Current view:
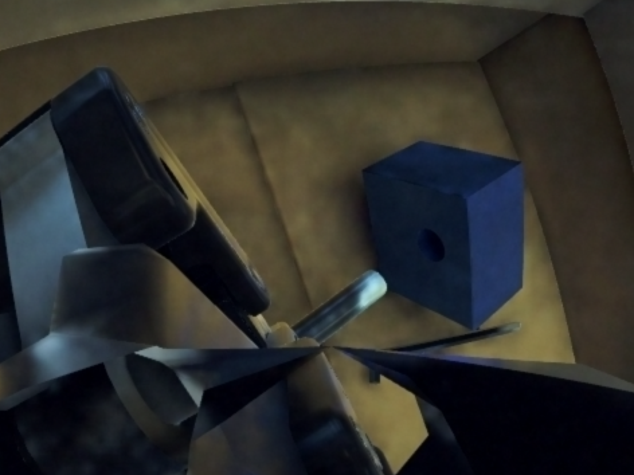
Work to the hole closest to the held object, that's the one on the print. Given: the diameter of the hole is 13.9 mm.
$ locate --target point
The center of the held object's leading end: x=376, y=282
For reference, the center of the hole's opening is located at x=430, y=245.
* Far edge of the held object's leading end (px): x=369, y=286
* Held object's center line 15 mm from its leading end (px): x=346, y=304
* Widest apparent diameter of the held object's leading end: 29 px
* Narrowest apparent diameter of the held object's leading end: 17 px
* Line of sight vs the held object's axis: 55 degrees
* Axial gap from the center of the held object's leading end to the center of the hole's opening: 30.5 mm
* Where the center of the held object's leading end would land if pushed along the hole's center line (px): x=432, y=243
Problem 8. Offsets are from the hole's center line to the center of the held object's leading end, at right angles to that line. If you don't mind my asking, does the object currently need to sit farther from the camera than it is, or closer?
farther
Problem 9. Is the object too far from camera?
No
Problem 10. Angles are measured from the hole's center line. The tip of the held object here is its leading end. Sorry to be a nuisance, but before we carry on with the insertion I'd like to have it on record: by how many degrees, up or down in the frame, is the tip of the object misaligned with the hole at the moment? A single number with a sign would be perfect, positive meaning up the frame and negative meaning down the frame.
+3°
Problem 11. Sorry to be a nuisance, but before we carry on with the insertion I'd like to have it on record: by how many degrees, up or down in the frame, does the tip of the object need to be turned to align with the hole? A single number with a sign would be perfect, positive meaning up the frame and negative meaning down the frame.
-3°
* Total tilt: 5 degrees
